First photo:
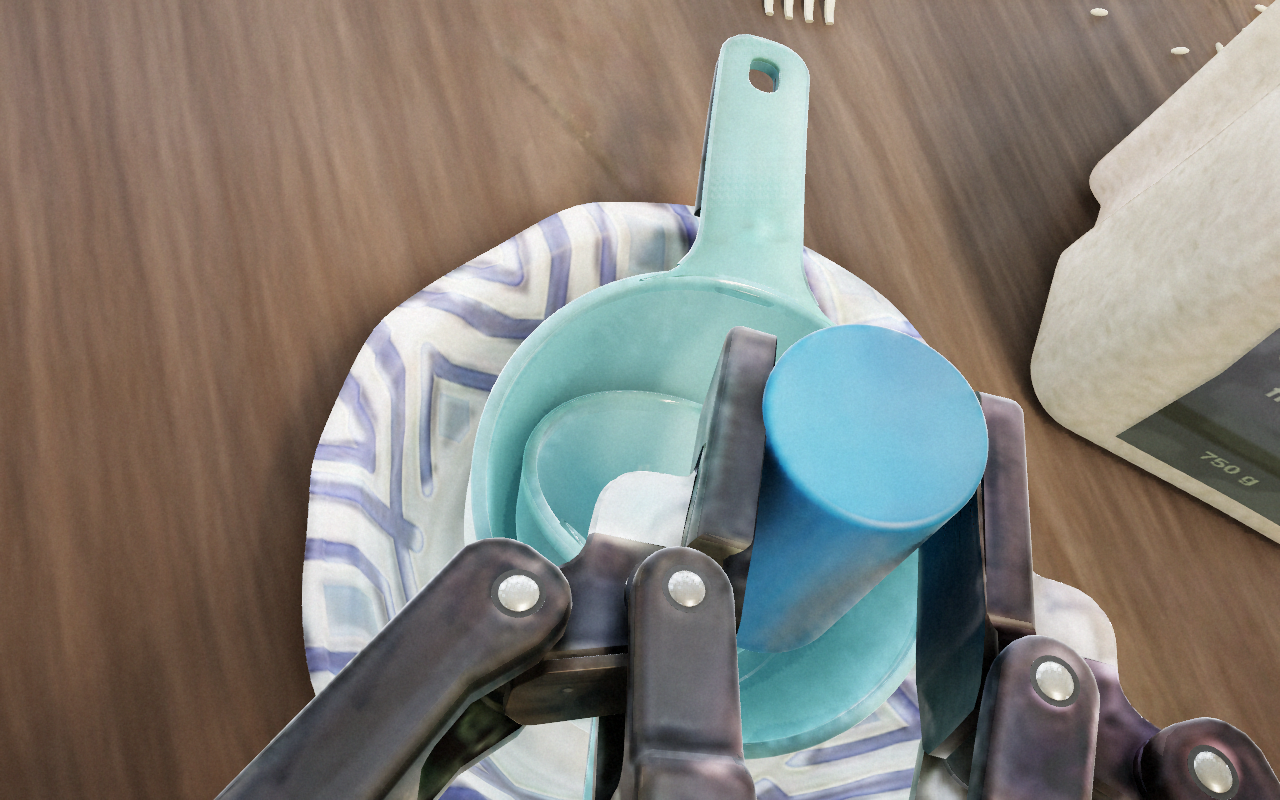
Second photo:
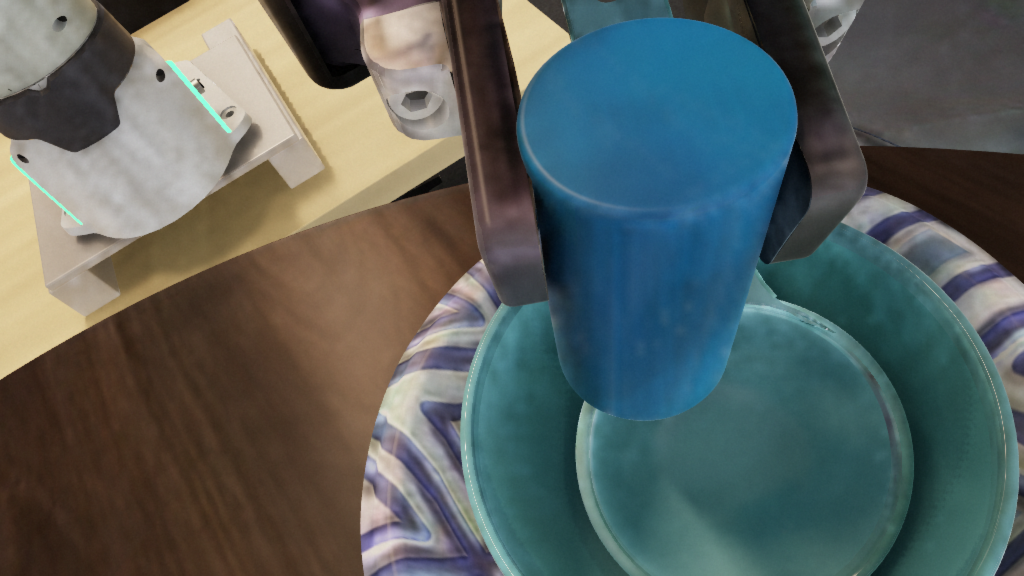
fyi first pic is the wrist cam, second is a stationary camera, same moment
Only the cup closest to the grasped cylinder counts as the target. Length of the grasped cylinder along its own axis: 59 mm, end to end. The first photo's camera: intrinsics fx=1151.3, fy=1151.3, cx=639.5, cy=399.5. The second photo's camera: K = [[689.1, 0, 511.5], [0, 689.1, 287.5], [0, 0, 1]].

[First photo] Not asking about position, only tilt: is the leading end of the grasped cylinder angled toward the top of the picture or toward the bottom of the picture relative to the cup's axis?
Down
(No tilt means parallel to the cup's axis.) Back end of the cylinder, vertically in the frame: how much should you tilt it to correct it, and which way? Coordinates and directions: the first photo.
5°, down
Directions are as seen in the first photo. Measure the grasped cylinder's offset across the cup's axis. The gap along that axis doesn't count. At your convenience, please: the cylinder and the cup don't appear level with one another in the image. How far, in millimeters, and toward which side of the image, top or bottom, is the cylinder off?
Toward the bottom, 14.1 mm
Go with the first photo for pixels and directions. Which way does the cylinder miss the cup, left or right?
right
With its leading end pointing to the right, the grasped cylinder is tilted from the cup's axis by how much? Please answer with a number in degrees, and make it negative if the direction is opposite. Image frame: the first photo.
5
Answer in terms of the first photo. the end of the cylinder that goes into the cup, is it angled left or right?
right
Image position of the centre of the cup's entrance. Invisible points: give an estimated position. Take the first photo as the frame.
(725, 493)
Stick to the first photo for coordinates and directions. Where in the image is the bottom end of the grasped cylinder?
(761, 569)
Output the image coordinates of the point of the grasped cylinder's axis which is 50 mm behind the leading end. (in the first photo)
(857, 449)
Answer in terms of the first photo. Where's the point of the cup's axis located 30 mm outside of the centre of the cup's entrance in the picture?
(788, 435)
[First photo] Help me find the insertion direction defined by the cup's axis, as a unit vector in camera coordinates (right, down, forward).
[-0.26, 0.38, 0.89]
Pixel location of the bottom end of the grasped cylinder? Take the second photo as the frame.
(640, 344)
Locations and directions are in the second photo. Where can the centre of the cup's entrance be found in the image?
(705, 401)
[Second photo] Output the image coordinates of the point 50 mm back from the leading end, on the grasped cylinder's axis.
(648, 163)
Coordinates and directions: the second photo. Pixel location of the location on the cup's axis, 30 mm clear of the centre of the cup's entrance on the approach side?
(699, 315)
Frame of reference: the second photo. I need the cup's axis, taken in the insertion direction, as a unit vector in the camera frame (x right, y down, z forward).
[0.25, 0.53, 0.81]
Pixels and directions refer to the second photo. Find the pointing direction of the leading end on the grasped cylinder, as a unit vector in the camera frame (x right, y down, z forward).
[0.14, 0.51, 0.85]
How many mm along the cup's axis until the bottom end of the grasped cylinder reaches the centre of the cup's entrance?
2.3 mm
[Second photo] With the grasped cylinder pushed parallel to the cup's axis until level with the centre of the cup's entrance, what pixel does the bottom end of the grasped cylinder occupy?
(642, 349)
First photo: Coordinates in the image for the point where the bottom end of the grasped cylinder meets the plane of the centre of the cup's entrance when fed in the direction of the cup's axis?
(756, 572)
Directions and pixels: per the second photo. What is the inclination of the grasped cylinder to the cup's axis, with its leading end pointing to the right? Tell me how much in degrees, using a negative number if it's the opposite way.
-7
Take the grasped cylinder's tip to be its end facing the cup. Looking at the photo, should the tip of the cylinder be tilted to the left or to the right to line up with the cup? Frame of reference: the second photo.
To the right.
